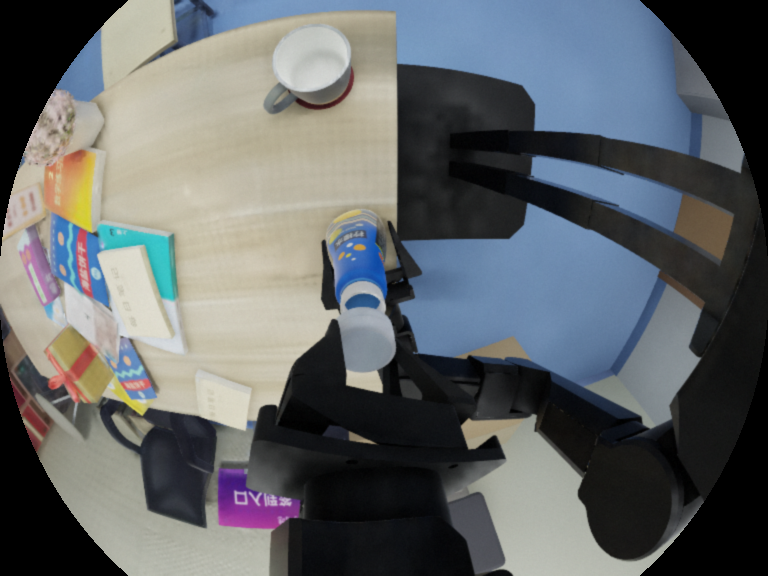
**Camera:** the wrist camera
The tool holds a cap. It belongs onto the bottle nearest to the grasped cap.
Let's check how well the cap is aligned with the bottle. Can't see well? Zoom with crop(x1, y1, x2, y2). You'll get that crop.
crop(300, 270, 410, 380)
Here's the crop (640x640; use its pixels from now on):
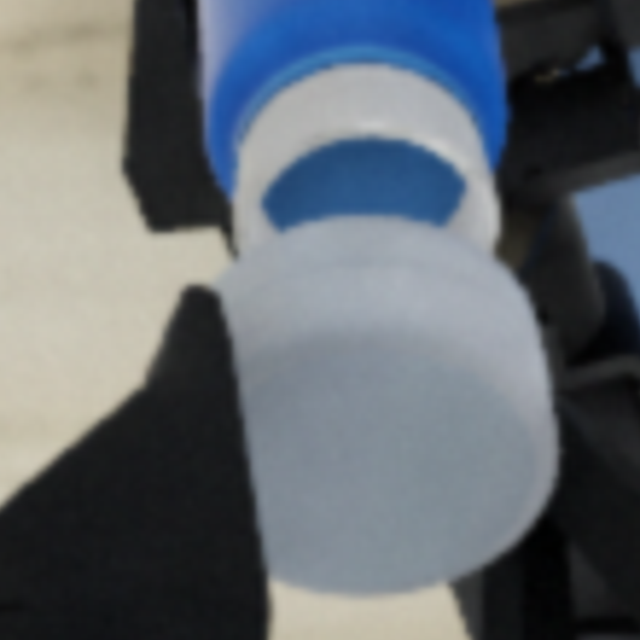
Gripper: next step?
Shift the cap 2.2 mm right and 2.3 mm farther from the camera. Then guide it straight on.
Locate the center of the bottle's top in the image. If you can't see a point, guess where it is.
[367, 234]
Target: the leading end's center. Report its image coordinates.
[362, 358]
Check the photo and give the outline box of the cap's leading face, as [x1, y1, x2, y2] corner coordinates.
[185, 211, 537, 485]
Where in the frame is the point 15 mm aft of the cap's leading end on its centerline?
[368, 445]
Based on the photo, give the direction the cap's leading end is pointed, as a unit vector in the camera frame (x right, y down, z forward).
[-0.11, -0.50, 0.86]
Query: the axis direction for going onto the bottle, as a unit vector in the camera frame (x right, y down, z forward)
[-0.13, -0.49, 0.86]
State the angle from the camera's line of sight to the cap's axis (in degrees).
40
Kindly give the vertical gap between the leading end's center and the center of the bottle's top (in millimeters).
28.6
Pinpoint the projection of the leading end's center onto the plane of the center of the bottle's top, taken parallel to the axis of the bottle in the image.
[350, 221]
